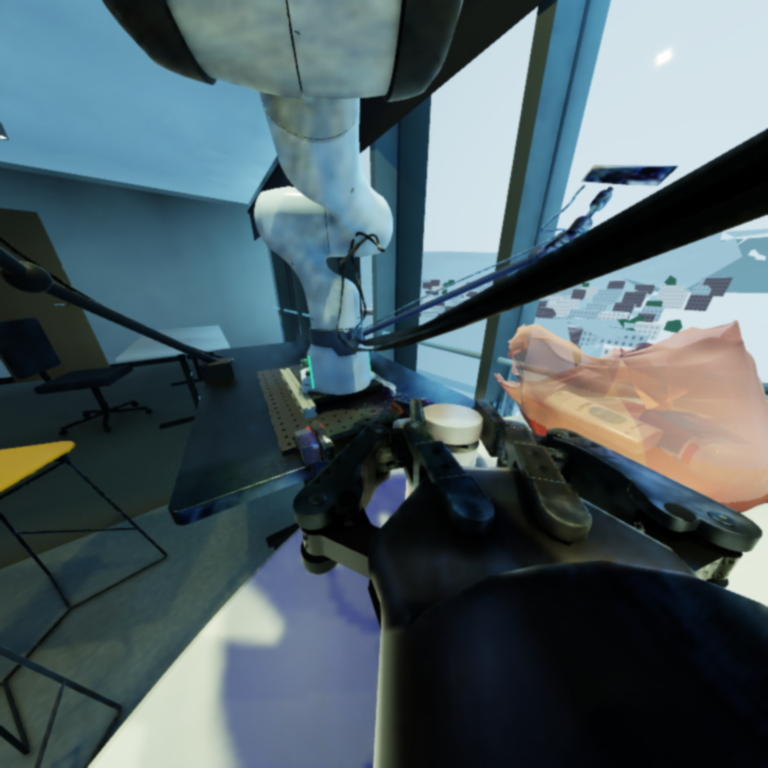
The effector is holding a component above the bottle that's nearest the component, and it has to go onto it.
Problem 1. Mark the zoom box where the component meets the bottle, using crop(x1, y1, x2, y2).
crop(390, 390, 510, 510)
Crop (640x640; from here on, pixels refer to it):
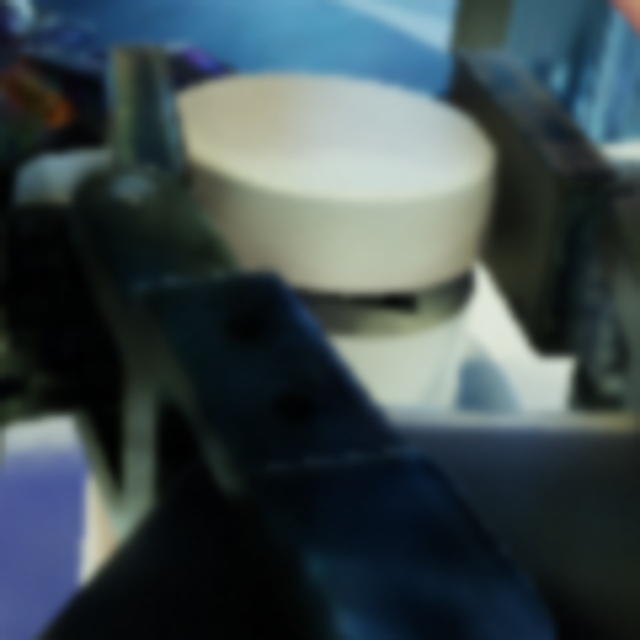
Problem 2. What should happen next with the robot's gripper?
Swing the component's back end 3.0° right and 7.3° closer to the camera, pivoting on its bottom. Move the component 2.0 mm right. Then push it straight on.
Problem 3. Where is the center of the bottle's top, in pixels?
(328, 247)
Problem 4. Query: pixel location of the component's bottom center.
(315, 216)
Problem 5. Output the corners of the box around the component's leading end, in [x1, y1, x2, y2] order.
[155, 153, 487, 297]
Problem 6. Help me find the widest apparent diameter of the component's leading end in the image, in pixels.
336
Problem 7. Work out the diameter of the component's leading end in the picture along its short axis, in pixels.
138
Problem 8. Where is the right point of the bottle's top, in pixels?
(477, 276)
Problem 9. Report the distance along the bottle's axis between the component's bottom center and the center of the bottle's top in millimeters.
4.0 mm
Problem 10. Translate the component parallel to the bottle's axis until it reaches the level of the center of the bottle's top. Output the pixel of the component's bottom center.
(312, 243)
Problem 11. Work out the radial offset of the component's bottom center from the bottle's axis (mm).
2.1
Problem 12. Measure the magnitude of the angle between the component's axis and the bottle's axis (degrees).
7.9
